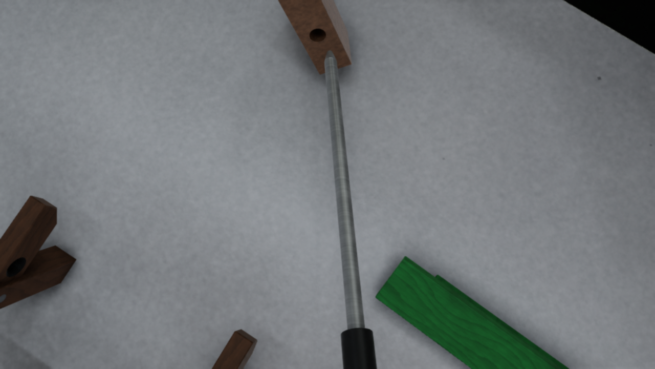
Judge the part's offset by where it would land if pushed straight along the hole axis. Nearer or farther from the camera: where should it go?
farther
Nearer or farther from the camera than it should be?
nearer
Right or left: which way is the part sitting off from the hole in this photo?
right
